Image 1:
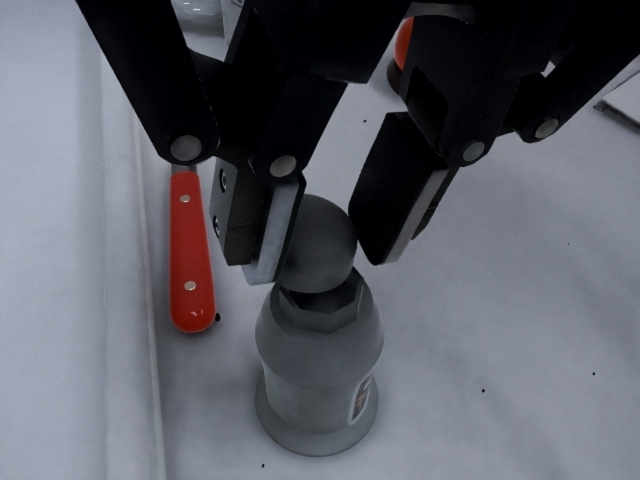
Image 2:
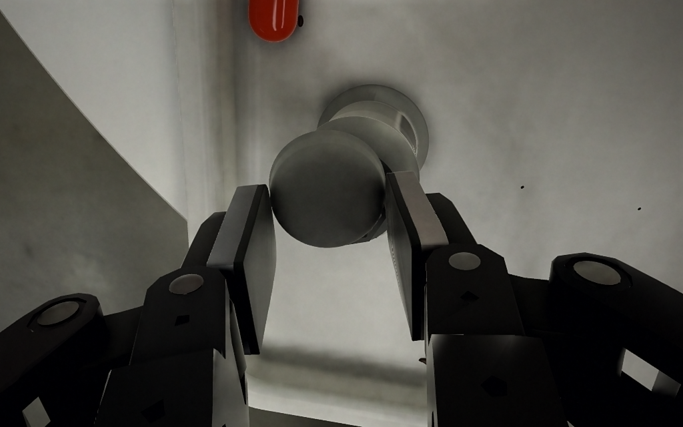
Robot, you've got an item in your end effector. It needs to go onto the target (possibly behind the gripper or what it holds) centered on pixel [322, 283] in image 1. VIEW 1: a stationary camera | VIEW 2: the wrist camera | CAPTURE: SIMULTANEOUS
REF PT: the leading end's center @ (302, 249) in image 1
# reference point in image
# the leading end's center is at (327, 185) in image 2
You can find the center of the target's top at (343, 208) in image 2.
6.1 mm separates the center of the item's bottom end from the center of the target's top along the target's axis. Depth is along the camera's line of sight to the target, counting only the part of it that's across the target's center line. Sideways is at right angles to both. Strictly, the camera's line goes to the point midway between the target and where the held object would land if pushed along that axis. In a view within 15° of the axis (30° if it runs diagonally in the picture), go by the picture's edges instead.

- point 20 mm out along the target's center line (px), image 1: (324, 235)
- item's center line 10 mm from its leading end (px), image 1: (310, 225)
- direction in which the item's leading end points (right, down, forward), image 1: [-0.24, 0.65, 0.73]
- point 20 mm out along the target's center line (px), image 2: (329, 241)
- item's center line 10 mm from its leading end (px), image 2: (327, 203)
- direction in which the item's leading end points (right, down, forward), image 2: [-0.03, -0.47, 0.88]
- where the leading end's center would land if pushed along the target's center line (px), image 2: (331, 177)
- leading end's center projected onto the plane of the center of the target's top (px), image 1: (302, 263)
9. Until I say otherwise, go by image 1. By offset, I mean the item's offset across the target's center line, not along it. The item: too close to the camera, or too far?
Too far
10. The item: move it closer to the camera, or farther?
Closer
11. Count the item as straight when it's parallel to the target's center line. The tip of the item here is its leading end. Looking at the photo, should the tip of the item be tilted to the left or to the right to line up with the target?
To the right.
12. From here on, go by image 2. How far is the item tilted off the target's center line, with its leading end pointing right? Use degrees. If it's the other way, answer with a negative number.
-12.1
